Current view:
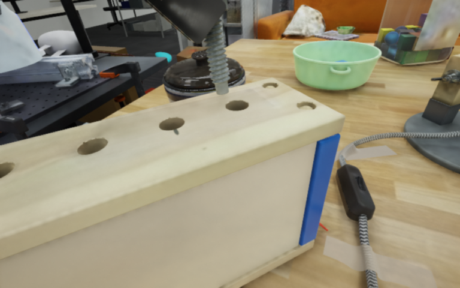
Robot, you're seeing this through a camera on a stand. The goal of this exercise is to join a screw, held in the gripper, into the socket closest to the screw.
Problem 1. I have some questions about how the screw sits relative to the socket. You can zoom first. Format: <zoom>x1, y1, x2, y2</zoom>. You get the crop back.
<zoom>180, 40, 290, 150</zoom>
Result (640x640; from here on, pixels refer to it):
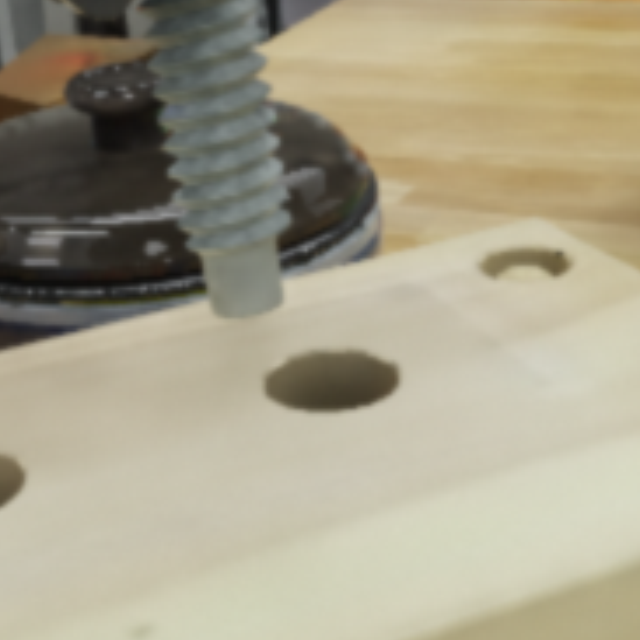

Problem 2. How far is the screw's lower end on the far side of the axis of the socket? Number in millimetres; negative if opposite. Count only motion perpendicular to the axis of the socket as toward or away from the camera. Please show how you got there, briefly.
Leading end at [248, 308], socket at [331, 378]
Gap along the axis ≈ 8.2 mm
Pushed straight in, it lands at [255, 382]
Its miss has a component of 2.3 px away from the camera
Scale that way ≈ 4.34 px/mm
Offset = 2.3 / 4.34 = 0.5 mm
=> 0.5

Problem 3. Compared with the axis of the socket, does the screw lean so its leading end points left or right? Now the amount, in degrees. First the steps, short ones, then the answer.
Leading end at [248, 308]
20 mm back along its center line: [213, 100]
If it were straight, that would be at [229, 104]
The difference has a component of 16.5 px left
At about 10.79 px/mm, that's 16.5 / 10.79 = 1.5 mm
Its tail end leans asin(1.5 / 20) = 4° that way, so its leading end points right
=> right, 4°

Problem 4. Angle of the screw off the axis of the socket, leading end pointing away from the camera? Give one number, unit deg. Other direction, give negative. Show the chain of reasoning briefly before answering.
If it were straight, the screw would be seen about 67° from end-on
It's seen about 74° from end-on
Its tail end leans 74 - 67 = 7° away from the camera, so its leading end points toward the camera
=> -7
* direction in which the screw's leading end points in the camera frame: [0.15, 0.87, 0.47]
